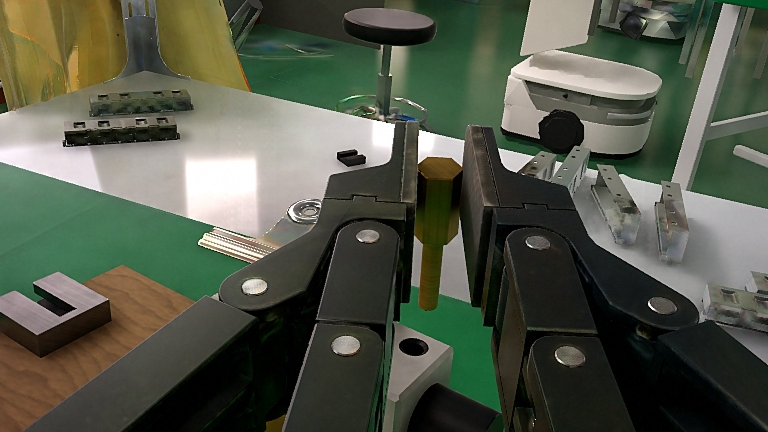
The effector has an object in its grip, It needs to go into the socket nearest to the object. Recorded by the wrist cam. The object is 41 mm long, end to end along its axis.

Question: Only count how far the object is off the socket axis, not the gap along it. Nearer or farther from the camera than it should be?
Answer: nearer
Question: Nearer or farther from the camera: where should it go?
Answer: farther
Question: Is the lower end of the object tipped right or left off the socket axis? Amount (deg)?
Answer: 1° right
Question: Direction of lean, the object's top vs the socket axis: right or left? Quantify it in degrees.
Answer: 1° left
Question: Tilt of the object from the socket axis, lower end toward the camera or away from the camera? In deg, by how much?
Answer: 7° away
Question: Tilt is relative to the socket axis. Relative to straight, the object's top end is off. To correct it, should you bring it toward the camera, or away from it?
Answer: away
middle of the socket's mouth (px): (413, 346)
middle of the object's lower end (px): (427, 306)
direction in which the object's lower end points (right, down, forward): [-0.03, 0.83, 0.56]
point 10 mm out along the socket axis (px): (417, 315)
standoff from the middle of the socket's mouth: 15 mm
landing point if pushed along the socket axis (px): (422, 353)
